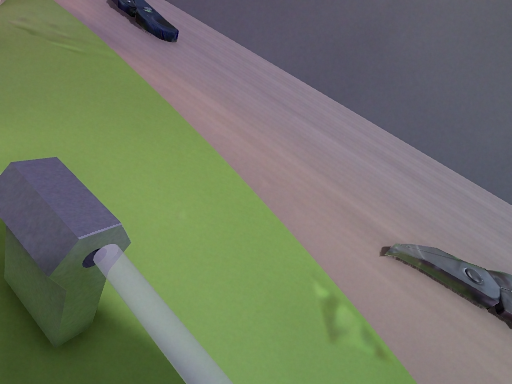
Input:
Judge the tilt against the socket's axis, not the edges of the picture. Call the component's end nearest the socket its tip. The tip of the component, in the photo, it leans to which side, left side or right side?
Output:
right
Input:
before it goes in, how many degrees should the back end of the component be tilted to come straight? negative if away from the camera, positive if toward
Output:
-6°
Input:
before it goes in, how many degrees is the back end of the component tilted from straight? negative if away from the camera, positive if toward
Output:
+6°
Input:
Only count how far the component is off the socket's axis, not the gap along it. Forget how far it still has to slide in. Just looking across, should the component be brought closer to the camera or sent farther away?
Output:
farther away
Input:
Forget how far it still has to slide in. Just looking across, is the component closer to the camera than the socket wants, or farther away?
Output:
closer
